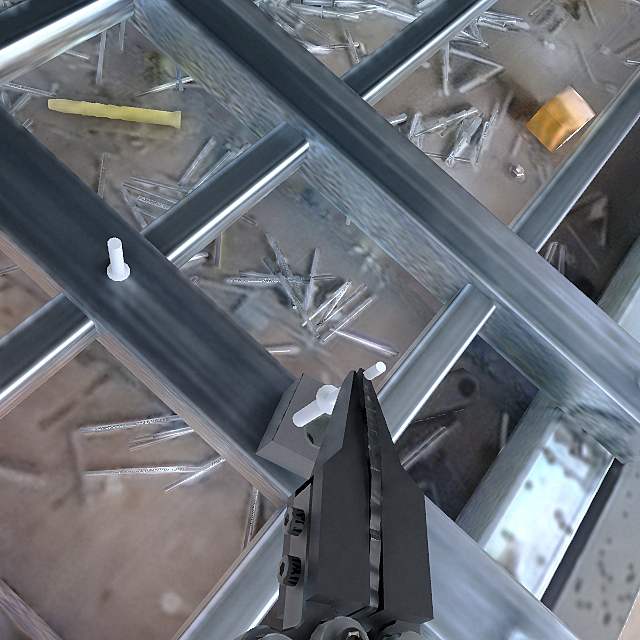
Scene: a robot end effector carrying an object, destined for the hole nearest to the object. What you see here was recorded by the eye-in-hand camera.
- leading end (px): (299, 419)
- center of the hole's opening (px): (321, 430)
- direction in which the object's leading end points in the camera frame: [-0.40, 0.39, 0.83]
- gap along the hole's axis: 9.4 mm
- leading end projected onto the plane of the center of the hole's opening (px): (292, 424)

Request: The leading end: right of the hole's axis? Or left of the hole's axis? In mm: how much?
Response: 10.2 mm left

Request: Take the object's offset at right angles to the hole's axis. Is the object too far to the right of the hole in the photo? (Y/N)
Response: N

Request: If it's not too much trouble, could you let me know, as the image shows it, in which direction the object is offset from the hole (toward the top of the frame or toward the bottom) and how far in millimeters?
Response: Toward the top of the frame, 1.7 mm

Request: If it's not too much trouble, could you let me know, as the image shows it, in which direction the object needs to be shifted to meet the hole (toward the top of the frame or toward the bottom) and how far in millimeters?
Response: Toward the bottom of the frame, 1.7 mm

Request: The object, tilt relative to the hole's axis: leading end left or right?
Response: left

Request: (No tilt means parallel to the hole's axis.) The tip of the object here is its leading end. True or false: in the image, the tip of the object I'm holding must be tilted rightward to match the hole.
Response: True

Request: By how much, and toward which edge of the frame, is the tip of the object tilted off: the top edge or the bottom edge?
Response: 4° toward the bottom edge

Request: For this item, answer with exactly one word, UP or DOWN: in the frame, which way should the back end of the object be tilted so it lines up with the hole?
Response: DOWN
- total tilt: 9°
